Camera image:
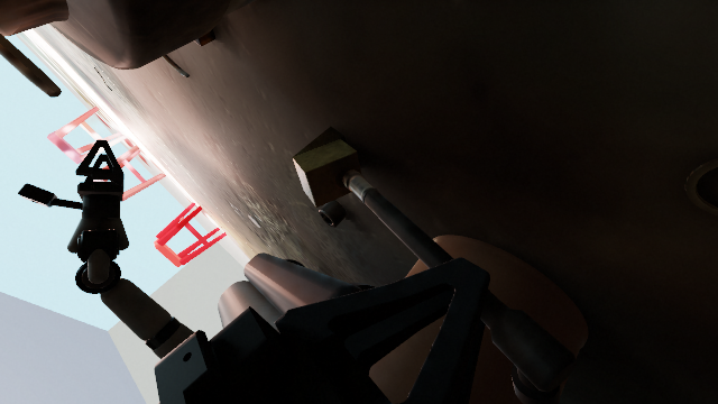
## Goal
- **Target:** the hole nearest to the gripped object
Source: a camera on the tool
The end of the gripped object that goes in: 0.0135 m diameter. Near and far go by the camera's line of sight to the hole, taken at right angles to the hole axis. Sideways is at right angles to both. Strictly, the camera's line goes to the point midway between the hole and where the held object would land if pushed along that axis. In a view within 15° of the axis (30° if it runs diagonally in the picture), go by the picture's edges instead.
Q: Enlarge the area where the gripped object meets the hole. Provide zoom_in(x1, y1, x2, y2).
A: zoom_in(280, 120, 400, 240)
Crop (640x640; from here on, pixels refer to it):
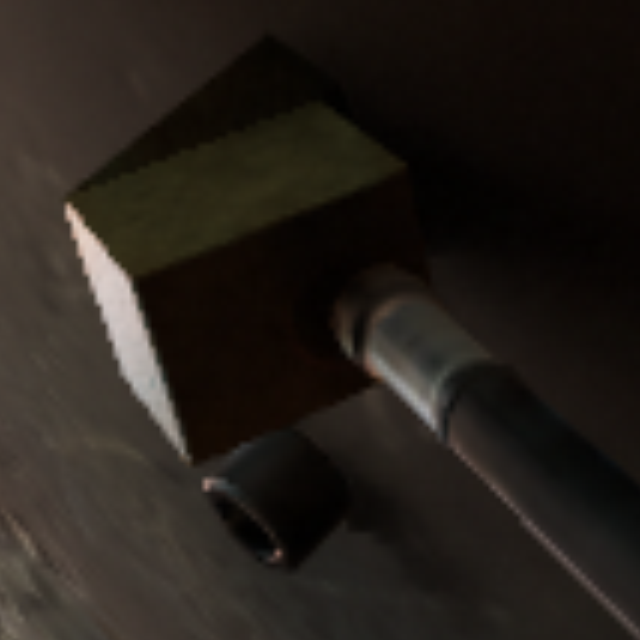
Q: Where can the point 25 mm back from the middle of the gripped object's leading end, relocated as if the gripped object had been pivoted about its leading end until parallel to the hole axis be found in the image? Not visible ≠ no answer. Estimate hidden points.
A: [463, 391]
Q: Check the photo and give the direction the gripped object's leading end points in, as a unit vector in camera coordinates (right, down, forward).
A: [-0.45, -0.46, 0.77]
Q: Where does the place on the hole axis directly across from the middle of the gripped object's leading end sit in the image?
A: [353, 313]
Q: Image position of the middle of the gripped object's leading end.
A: [374, 307]
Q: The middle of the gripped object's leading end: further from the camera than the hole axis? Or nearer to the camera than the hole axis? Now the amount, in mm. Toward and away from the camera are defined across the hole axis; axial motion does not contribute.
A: 1.7 mm further
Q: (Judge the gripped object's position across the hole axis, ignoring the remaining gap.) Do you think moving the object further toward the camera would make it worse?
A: No
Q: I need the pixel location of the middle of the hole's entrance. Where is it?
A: [347, 308]
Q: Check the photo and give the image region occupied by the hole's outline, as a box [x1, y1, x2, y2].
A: [292, 251, 401, 362]
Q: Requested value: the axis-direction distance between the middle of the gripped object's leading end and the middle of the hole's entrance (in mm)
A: 1.8
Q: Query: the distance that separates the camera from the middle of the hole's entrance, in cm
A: 21.5 cm
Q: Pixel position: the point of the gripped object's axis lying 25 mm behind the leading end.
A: [462, 391]
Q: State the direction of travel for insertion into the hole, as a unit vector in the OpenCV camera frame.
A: [-0.45, -0.46, 0.76]
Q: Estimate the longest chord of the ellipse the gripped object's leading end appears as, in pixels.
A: 99
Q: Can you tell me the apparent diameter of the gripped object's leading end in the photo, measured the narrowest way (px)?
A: 80
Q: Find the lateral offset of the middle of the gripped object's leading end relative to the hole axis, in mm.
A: 2.9
